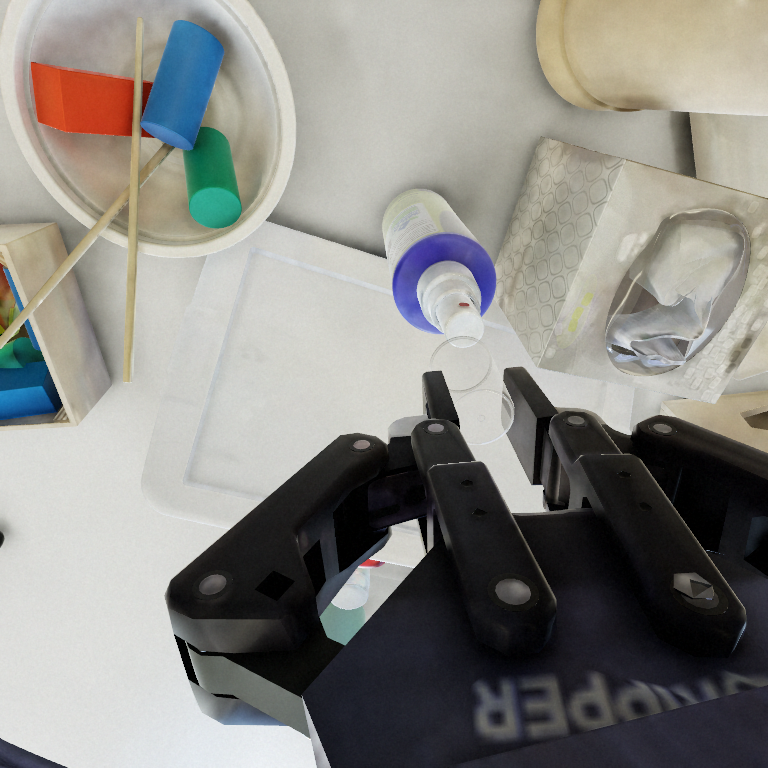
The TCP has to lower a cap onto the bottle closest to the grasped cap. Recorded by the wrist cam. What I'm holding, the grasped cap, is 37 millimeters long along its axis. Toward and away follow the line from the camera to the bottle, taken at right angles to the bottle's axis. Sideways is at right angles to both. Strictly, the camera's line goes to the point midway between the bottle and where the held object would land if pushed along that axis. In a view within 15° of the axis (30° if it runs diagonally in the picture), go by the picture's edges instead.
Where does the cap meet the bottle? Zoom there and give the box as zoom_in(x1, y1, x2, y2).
zoom_in(330, 280, 510, 460)
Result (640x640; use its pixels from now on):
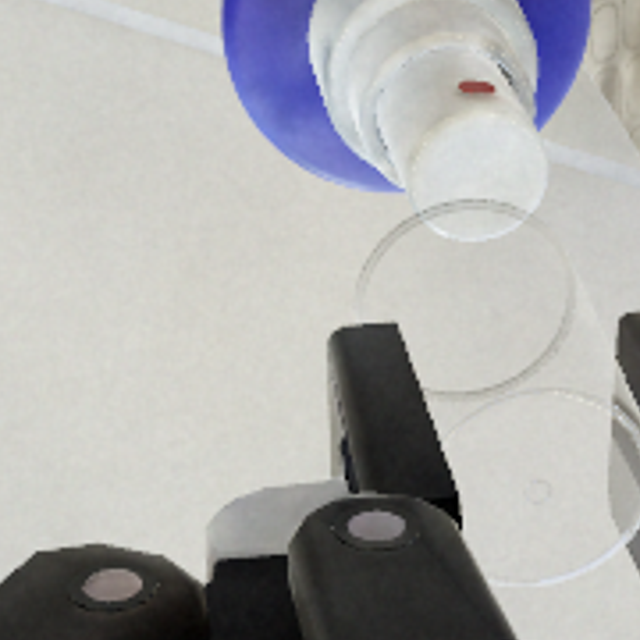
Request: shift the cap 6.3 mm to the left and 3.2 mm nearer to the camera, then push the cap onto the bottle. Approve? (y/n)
No. That move goes the wrong way. Move the cap 6.3 mm to the right and 3.2 mm nearer to the camera. Then slide it straight on.
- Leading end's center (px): (464, 302)
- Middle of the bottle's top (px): (478, 178)
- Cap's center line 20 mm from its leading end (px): (500, 396)
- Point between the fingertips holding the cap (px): (505, 403)
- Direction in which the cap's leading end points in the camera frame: [-0.04, -0.47, 0.88]
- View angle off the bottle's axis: 26°
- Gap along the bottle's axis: 19.2 mm
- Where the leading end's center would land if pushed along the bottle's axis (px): (435, 224)
